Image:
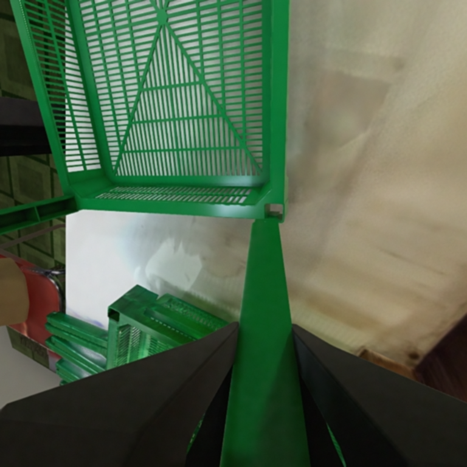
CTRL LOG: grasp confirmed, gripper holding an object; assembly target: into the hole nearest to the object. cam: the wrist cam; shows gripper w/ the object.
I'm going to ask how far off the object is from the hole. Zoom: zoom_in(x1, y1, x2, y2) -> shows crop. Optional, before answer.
zoom_in(210, 180, 310, 280)
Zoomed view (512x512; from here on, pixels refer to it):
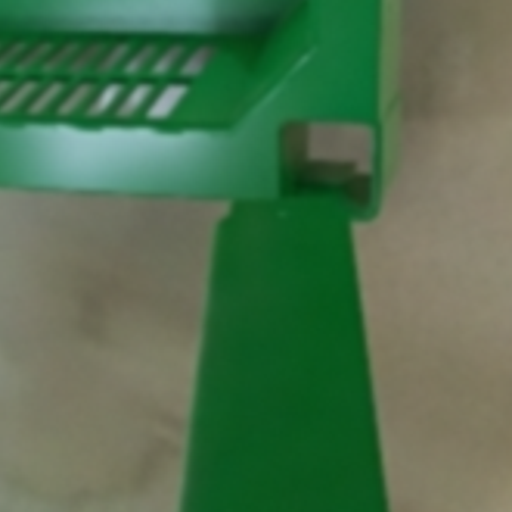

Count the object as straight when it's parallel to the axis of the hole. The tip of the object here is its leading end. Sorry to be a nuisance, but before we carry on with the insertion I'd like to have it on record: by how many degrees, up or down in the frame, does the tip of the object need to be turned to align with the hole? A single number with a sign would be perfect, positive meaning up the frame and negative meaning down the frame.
-3°

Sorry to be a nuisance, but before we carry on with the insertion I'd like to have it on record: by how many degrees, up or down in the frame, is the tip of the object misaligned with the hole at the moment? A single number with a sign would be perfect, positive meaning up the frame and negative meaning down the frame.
+3°

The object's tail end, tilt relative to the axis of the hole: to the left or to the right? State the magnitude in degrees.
right, 12°

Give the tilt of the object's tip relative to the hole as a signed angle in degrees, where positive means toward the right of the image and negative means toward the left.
-12°

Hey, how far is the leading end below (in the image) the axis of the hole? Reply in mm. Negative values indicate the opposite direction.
2.5

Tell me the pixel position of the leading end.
(281, 246)

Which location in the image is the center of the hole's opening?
(325, 168)

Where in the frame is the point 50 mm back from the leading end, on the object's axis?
(281, 411)

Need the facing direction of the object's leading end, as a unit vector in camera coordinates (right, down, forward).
[0.11, -0.40, 0.91]

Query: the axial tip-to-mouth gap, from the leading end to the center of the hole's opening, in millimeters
35.3 mm

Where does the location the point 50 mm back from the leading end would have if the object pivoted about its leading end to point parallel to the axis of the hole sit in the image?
(191, 383)

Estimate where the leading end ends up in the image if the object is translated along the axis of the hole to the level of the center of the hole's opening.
(324, 181)
